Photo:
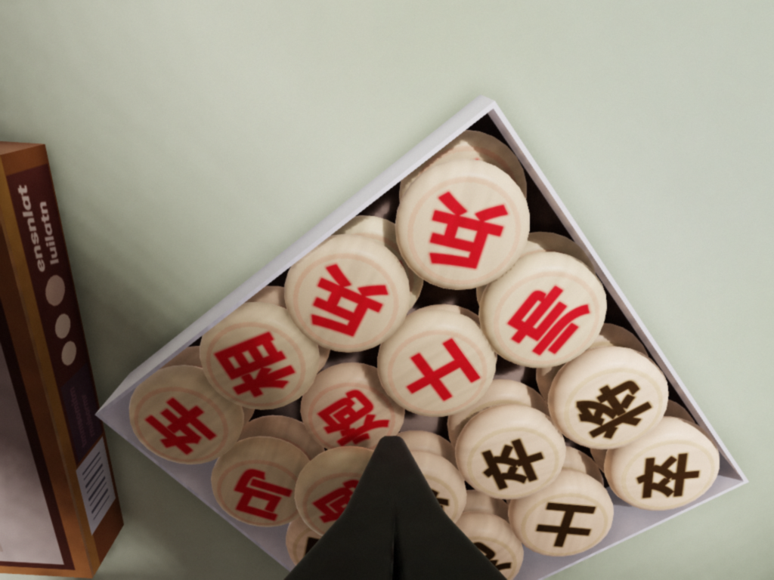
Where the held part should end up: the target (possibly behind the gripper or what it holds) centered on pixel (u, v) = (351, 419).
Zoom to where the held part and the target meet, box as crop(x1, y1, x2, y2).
crop(230, 340, 470, 580)
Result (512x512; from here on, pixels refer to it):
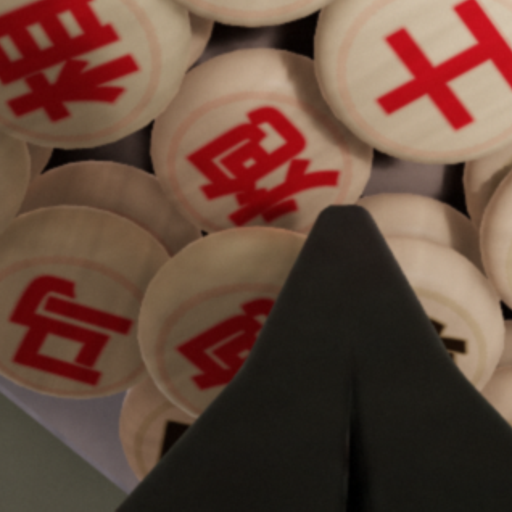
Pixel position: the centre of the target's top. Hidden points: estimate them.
[259, 170]
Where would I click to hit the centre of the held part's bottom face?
[261, 303]
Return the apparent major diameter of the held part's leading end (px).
219 px
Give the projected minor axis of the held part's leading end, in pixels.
163 px
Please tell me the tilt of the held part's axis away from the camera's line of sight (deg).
46 deg
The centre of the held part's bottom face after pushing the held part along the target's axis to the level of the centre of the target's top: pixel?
[267, 250]
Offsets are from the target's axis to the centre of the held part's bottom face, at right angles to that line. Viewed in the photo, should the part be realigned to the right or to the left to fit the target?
Left
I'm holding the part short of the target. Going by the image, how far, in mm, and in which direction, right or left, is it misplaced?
2 mm, right
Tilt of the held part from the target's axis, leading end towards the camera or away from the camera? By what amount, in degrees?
Towards, 1 deg
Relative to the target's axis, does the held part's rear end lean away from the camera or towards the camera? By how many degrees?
Away, 1 deg
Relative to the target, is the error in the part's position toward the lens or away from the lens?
Away from the lens
